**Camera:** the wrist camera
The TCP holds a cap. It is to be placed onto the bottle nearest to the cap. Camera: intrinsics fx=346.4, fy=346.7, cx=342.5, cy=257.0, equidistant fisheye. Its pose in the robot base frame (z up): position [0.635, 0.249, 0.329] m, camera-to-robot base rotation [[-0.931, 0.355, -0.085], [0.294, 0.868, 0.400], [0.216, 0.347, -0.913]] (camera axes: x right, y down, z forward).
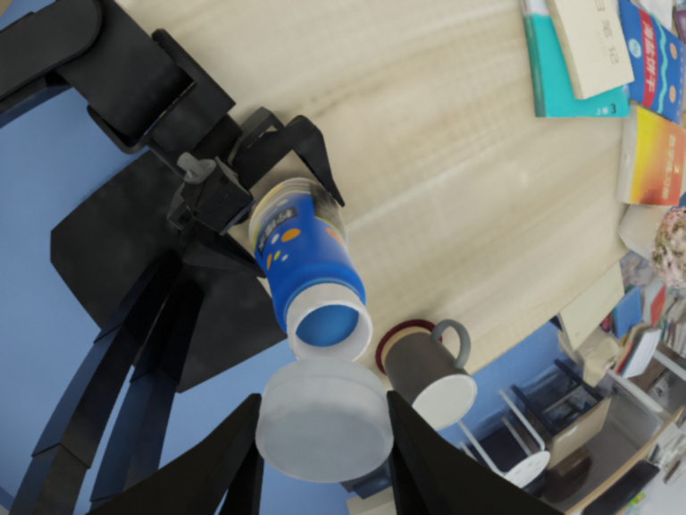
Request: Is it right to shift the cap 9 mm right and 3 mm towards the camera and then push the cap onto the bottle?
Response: Not yet. Tilt the cap's tail end 10° right, pivoting on its leading end. Then make that move, and push it straight on.
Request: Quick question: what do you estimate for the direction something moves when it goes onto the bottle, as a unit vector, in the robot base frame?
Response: [0.00, 0.00, -1.00]
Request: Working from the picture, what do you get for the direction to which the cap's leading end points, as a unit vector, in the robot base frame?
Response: [-0.18, 0.04, -0.98]
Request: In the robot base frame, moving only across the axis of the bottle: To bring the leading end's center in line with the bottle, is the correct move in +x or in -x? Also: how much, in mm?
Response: -x, 10 mm
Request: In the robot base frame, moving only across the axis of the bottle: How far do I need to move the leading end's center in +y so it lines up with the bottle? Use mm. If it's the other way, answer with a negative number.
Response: -2
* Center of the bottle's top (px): [332, 337]
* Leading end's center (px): [324, 403]
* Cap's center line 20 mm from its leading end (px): [324, 450]
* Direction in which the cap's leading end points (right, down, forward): [-0.03, -0.37, 0.93]
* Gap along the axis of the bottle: 32 mm
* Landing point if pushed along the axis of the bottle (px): [311, 348]
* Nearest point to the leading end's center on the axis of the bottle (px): [350, 389]
